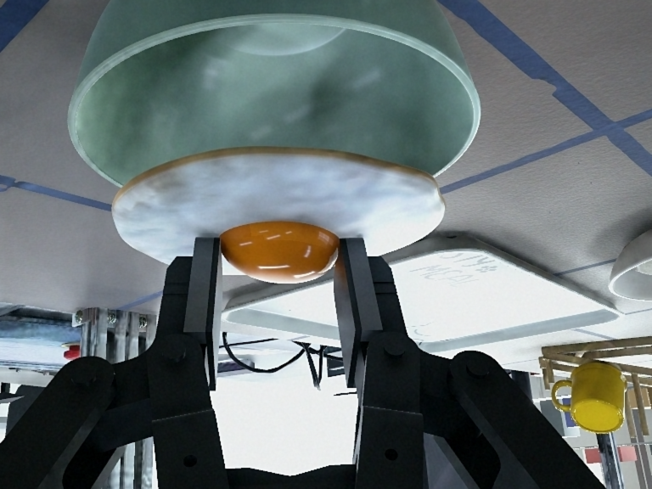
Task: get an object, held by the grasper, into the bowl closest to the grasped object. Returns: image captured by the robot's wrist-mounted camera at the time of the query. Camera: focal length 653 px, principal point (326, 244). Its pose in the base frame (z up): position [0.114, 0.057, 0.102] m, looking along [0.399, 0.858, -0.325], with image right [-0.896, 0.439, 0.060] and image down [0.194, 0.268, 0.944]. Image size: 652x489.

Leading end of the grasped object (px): (282, 215)
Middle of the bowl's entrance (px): (279, 146)
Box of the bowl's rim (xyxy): [76, 24, 472, 216]
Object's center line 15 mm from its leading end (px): (283, 265)
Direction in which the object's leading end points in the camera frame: [-0.04, -0.95, 0.31]
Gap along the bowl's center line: 22.9 mm
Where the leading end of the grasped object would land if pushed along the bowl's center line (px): (279, 144)

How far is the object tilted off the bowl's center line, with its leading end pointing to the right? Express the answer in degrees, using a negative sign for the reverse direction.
+1

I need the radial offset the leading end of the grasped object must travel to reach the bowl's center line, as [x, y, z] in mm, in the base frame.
[0.3, 0.9, 0.0]

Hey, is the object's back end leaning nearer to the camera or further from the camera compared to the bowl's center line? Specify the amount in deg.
Further, 1°

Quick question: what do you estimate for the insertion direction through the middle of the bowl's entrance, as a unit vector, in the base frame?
[0.00, 0.00, -1.00]

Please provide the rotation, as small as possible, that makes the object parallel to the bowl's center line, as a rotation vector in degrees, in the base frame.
[1, -1, 0]

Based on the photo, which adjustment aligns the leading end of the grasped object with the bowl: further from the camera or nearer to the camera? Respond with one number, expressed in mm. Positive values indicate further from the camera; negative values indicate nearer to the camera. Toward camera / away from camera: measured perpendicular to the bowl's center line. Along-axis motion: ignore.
+0.9

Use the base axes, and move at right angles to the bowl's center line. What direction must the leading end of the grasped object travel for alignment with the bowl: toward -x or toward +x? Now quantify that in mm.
+x, 0.3 mm
